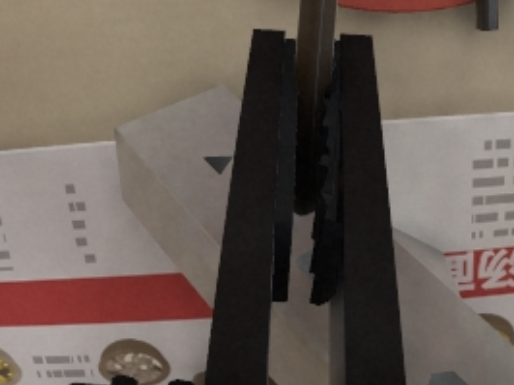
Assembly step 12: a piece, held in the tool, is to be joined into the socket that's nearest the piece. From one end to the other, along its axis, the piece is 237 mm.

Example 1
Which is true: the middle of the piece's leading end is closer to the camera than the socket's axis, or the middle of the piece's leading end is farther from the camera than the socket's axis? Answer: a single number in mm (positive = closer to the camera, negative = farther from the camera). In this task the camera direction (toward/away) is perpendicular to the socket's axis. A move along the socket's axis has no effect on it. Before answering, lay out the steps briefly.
Leading end at (302, 205), socket at (320, 264)
Gap along the axis ≈ 22.5 mm
Pushed straight in, it lands at (296, 273)
Its miss has a component of 11.5 px closer to the camera
Scale that way ≈ 3.26 px/mm
Offset = 11.5 / 3.26 = 3.5 mm
Answer: 3.5

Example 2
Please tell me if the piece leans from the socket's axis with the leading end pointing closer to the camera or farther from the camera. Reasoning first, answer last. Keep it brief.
Leading end at (302, 205)
30 mm back along its center line: (312, 79)
If it were straight, that would be at (314, 91)
The difference has a component of 12.3 px farther from the camera
At about 3.14 px/mm, that's 12.3 / 3.14 = 3.9 mm
Its rear end leans asin(3.9 / 30) = 7° that way, so its leading end points closer to the camera
Answer: Closer

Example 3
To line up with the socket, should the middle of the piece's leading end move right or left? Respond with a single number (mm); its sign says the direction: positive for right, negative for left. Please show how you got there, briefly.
Leading end at (302, 205), socket at (320, 264)
Gap along the axis ≈ 22.5 mm
Pushed straight in, it lands at (296, 273)
Its miss has a component of 23.2 px left
Scale that way ≈ 4.27 px/mm
Offset = 23.2 / 4.27 = 5.4 mm
Answer: 5.4

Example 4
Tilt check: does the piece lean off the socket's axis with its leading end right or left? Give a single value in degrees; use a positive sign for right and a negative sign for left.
2
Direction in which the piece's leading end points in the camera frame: [-0.08, 0.82, 0.56]
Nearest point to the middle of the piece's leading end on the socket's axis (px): (329, 196)
